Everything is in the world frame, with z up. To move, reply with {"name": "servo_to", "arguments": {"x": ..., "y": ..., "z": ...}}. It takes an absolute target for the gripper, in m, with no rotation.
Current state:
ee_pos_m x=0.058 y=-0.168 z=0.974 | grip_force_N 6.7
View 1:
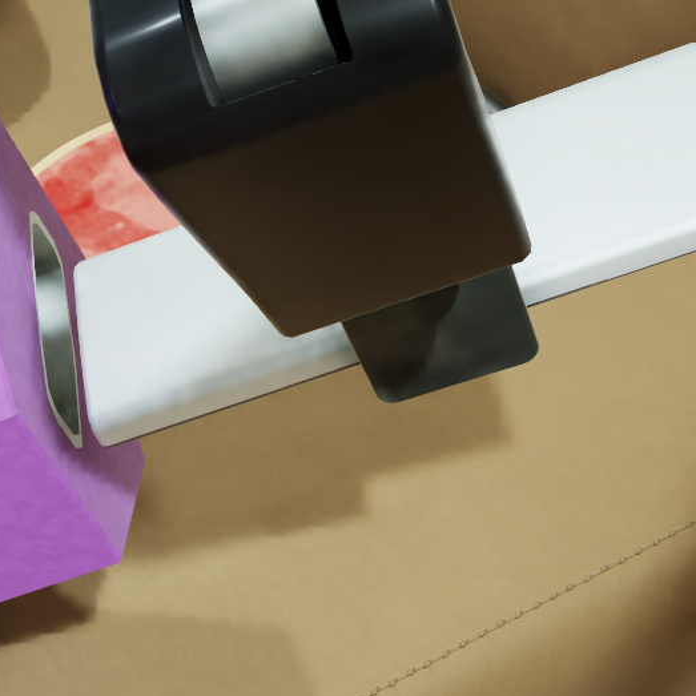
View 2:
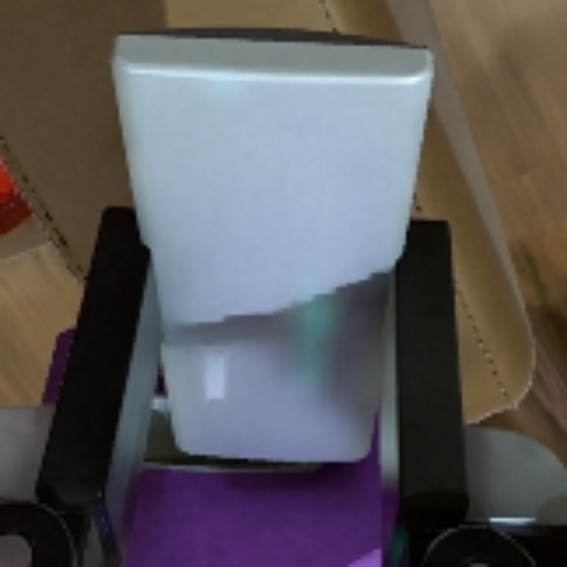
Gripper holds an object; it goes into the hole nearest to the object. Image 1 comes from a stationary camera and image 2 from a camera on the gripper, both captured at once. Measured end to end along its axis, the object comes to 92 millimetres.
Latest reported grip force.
6.7 N
